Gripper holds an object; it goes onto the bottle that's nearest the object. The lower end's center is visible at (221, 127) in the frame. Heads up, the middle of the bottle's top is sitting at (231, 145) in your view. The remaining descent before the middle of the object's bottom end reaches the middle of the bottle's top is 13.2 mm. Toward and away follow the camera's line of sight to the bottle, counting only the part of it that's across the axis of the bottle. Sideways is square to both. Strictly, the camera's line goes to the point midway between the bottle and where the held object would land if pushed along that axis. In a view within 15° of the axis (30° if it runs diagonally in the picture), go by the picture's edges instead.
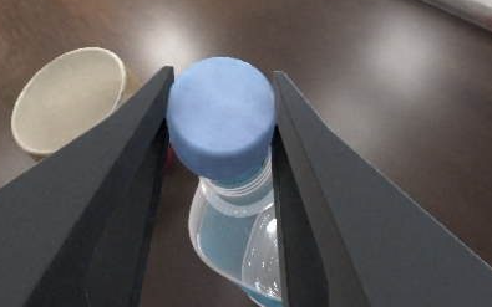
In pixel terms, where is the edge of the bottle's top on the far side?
(214, 113)

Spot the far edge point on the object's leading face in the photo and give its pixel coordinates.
(201, 86)

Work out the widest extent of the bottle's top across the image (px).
85

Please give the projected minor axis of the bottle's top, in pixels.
77

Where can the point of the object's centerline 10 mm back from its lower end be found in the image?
(221, 111)

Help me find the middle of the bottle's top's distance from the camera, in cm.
13.3 cm

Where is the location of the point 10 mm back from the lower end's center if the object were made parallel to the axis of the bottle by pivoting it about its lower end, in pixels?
(212, 110)

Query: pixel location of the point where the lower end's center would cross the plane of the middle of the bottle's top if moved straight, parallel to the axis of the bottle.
(231, 146)

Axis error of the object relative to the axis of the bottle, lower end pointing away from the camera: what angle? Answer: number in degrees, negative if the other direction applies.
9

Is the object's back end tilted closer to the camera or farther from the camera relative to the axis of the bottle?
closer

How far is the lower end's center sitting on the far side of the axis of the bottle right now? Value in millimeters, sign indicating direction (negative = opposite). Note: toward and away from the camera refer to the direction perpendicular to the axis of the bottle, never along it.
-1

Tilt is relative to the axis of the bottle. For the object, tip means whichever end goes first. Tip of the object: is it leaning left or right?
Left.

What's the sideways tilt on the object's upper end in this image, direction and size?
Right, 13°
